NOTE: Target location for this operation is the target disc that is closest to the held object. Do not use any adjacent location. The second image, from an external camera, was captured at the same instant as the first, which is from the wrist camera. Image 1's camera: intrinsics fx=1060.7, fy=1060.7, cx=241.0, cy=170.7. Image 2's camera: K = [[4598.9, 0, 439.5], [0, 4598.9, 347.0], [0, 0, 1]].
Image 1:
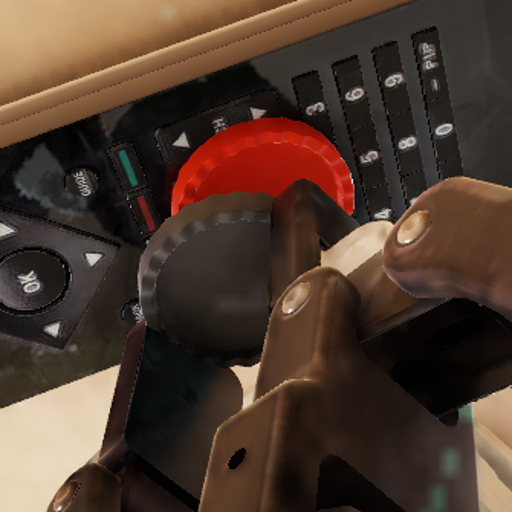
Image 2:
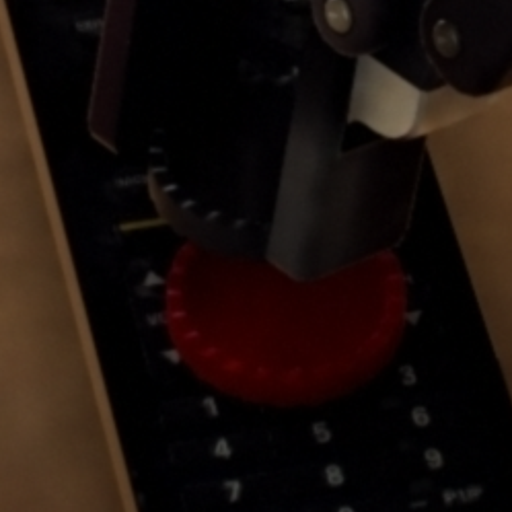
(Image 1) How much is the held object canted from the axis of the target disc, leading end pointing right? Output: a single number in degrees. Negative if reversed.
6.8
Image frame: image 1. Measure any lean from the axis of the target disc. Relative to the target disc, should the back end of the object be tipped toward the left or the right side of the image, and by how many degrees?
Toward the right side, 6.8 degrees
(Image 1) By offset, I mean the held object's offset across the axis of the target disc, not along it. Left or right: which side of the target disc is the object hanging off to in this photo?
left
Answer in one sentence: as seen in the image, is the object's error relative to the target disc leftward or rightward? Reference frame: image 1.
Its error is leftward.
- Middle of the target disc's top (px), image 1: [267, 213]
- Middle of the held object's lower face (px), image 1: [235, 271]
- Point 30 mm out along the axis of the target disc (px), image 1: [317, 317]
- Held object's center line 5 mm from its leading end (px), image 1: [238, 289]
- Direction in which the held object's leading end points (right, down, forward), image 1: [-0.12, -0.53, 0.84]
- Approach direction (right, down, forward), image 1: [-0.23, -0.50, 0.83]
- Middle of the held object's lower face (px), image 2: [269, 185]
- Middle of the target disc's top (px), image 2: [286, 288]
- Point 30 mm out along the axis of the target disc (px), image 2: [291, 140]
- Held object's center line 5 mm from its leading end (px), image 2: [269, 157]
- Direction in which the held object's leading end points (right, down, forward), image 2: [-0.03, 0.73, 0.68]
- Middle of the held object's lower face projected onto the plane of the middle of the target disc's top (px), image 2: [267, 240]
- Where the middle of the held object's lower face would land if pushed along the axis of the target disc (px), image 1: [220, 233]
